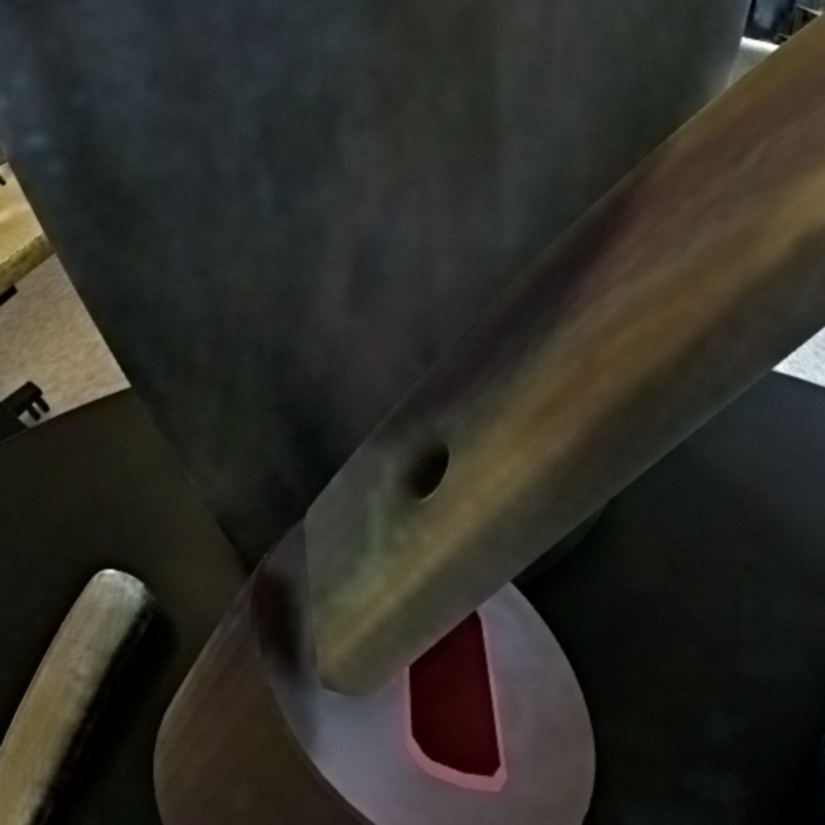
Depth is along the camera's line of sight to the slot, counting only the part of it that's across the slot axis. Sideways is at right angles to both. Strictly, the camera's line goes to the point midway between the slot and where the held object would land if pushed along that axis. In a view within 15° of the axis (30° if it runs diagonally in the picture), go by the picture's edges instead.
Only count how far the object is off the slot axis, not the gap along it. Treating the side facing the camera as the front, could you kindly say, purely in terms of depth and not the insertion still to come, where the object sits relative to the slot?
In front of it
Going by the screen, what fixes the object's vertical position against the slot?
Bring it lower
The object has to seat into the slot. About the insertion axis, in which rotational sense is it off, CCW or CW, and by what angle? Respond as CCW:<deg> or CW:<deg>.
CCW:10
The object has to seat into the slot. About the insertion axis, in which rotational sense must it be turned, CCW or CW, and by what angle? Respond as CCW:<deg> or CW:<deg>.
CW:10
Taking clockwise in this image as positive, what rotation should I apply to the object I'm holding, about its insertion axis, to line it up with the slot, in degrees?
+10°
